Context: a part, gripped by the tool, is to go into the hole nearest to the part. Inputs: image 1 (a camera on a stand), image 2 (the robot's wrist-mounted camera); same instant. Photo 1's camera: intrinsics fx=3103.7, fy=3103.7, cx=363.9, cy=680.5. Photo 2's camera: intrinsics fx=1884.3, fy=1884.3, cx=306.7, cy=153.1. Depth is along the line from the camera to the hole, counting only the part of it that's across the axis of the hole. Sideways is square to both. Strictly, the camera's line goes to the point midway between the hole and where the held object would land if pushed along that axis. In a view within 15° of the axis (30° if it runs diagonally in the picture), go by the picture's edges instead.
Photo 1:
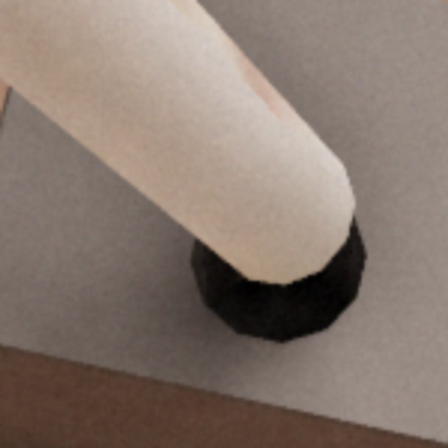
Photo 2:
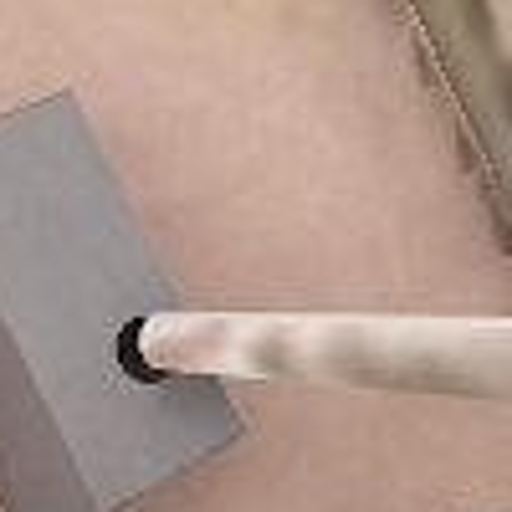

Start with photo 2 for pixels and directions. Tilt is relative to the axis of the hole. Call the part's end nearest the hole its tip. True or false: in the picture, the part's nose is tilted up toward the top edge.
True
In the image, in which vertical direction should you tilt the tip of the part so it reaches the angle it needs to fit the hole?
Down
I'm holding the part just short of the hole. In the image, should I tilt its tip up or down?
Down
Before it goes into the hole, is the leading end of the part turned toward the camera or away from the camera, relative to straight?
toward
